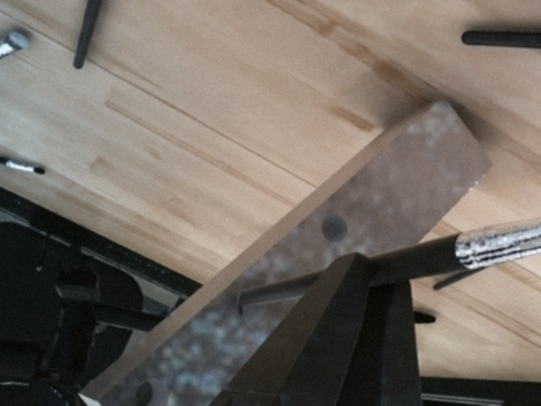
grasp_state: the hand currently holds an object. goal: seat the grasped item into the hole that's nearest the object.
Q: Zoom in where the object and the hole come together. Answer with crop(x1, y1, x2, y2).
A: crop(200, 250, 300, 350)
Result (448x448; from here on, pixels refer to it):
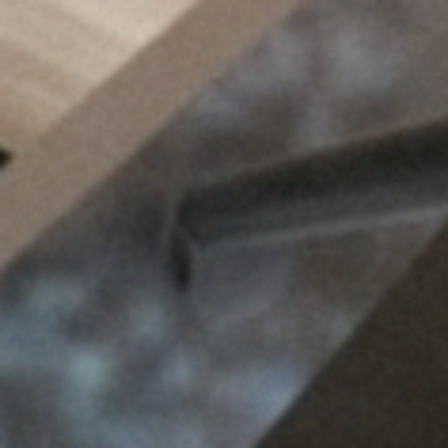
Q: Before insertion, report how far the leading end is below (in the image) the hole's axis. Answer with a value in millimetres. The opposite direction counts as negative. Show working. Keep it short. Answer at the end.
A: Leading end at (197, 216), hole at (229, 246)
Gap along the axis ≈ 1.0 mm
Pushed straight in, it lands at (192, 217)
Its miss has a component of 35.7 px up in the image
Scale that way ≈ 14.41 px/mm
Offset = 35.7 / 14.41 = 2.5 mm
Final answer: -2.5
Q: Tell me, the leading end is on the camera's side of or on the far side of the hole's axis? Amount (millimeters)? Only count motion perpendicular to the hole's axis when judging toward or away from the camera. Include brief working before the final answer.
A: Leading end at (197, 216), hole at (229, 246)
Gap along the axis ≈ 1.0 mm
Pushed straight in, it lands at (192, 217)
Its miss has a component of 30.5 px towards the camera
Scale that way ≈ 13.31 px/mm
Offset = 30.5 / 13.31 = 2.3 mm
Final answer: camera's side, 2.3 mm
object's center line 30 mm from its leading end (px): (371, 178)
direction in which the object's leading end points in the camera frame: [-0.39, 0.21, 0.90]
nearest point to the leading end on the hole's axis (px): (234, 245)
